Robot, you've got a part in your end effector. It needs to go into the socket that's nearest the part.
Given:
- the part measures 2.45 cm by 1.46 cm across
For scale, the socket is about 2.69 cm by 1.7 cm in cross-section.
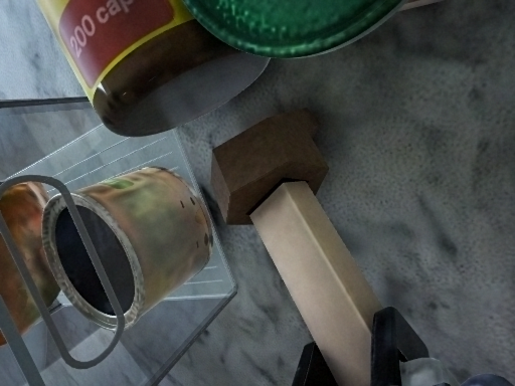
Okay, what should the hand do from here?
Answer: Swing the part's tail end 4 deg left and 7 deg towards the camera, pivoting on its leading end. Twist it 3 deg clockwise, as seen from its tail end. Move the part 4.0 mm away from the camera. Then slide it straight in.
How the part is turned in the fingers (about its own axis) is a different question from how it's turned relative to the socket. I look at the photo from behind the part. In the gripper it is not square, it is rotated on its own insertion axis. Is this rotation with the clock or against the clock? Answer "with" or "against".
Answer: against
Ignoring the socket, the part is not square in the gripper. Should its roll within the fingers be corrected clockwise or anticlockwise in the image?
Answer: Clockwise
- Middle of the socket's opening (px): (276, 197)
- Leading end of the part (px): (276, 198)
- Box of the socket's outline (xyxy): [244, 177, 309, 215]
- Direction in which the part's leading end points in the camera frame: [-0.45, -0.82, 0.36]
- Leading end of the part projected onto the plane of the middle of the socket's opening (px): (274, 194)
